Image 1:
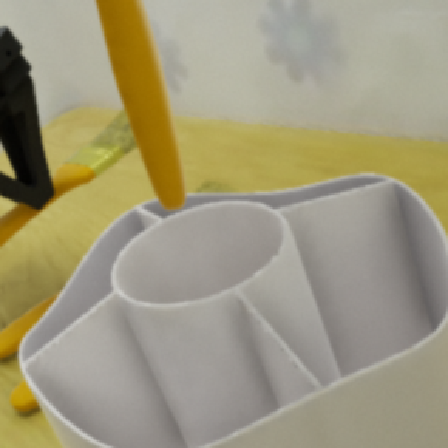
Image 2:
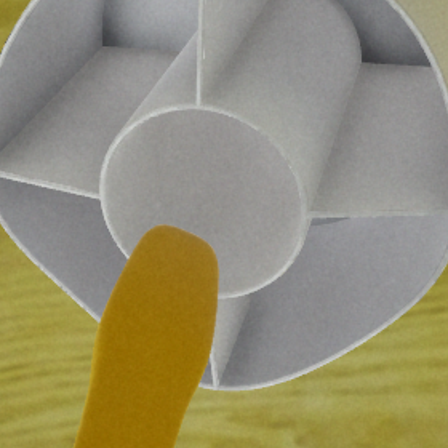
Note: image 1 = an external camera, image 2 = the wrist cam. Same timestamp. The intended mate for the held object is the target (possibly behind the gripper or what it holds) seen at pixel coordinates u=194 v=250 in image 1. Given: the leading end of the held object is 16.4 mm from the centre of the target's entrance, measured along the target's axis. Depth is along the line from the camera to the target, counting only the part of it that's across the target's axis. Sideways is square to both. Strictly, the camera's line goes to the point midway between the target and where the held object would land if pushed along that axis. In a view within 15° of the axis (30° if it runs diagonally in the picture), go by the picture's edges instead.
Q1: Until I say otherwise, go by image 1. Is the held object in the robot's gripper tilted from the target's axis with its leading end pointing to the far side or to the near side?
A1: far side
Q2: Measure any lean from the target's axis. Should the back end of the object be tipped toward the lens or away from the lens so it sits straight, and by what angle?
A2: Away from the lens, 6.7°
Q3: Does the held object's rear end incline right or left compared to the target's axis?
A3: right
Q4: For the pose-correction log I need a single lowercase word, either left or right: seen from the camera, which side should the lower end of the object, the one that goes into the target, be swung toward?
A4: right
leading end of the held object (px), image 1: [175, 203]
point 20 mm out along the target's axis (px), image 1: [171, 192]
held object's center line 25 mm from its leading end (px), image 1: [154, 127]
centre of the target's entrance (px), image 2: [201, 207]
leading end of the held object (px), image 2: [183, 238]
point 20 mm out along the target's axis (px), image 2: [180, 247]
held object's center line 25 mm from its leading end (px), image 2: [168, 289]
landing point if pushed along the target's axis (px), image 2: [200, 207]
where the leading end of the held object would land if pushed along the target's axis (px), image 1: [194, 249]
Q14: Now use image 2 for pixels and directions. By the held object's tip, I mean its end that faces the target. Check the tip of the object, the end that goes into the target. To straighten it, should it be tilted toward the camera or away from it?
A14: Toward the camera
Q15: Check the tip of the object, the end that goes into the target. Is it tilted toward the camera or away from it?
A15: Away from it
